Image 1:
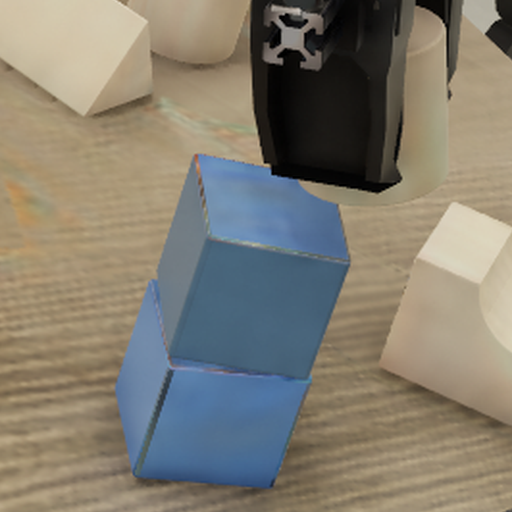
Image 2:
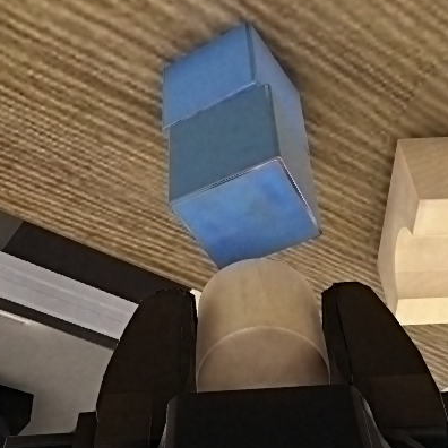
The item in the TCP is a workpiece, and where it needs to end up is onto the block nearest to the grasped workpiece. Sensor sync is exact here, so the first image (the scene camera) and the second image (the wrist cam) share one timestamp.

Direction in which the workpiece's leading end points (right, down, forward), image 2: [-0.01, -0.45, 0.89]
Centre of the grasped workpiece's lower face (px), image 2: (257, 310)
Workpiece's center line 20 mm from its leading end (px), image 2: (261, 357)
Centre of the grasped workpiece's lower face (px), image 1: (372, 172)
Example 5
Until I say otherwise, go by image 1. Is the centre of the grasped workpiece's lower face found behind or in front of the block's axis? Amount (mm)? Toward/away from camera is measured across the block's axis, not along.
In front, 1.3 mm
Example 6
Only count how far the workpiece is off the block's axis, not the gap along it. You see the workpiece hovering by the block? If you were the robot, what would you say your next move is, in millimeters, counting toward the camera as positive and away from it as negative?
-1.3 mm
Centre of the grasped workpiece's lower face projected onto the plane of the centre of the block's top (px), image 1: (349, 236)
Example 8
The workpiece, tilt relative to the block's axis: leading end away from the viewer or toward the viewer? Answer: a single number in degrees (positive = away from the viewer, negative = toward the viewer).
-1
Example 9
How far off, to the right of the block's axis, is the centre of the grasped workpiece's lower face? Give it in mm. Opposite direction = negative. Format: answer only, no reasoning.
16.2
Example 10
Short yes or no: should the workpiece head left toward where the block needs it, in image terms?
Yes
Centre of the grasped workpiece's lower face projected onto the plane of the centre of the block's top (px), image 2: (253, 263)
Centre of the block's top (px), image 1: (272, 205)
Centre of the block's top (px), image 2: (248, 219)
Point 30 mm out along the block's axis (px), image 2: (257, 317)
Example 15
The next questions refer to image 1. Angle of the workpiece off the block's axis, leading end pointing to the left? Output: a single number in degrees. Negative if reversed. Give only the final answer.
-20
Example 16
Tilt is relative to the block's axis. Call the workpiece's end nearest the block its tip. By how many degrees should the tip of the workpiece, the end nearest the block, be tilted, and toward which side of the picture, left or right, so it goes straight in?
20° to the left
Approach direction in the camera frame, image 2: [-0.05, -0.72, 0.69]
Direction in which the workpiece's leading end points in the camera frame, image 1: [0.05, 0.88, 0.48]
